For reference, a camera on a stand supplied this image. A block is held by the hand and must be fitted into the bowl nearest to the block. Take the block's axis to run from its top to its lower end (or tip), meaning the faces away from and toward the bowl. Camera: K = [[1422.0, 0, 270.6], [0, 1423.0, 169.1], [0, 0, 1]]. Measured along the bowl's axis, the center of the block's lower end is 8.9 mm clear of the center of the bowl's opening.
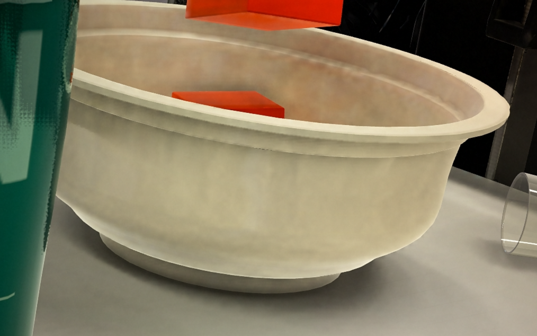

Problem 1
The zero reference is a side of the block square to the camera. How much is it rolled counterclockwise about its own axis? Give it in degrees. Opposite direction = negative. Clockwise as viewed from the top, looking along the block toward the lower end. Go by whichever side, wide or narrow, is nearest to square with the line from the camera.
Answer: 20

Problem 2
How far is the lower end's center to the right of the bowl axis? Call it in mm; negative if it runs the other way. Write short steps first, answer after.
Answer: Lower end at (258, 22), bowl at (252, 58)
Gap along the axis ≈ 8.9 mm
Pushed straight in, it lands at (254, 50)
Its miss has a component of 0.5 px right
Scale that way ≈ 3.3 px/mm
Offset = 0.5 / 3.3 = 0.2 mm
Answer: 0.2

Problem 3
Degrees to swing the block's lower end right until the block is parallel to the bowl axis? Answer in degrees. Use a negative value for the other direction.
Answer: -3

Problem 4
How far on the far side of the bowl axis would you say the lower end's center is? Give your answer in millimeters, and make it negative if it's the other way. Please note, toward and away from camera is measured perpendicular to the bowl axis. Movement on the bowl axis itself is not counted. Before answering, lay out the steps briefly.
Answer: Lower end at (258, 22), bowl at (252, 58)
Gap along the axis ≈ 8.9 mm
Pushed straight in, it lands at (254, 50)
Its miss has a component of 8.5 px to the far side
Scale that way ≈ 0.63 px/mm
Offset = 8.5 / 0.63 = 13.5 mm
Answer: 13.5

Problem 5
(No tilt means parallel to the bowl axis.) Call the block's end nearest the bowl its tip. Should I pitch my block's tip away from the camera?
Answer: Yes.
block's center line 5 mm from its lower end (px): (260, 6)
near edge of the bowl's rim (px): (243, 112)
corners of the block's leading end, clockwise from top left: (184, 18), (247, 11), (341, 26), (268, 31)
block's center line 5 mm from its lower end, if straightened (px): (261, 6)
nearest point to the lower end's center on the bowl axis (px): (257, 29)
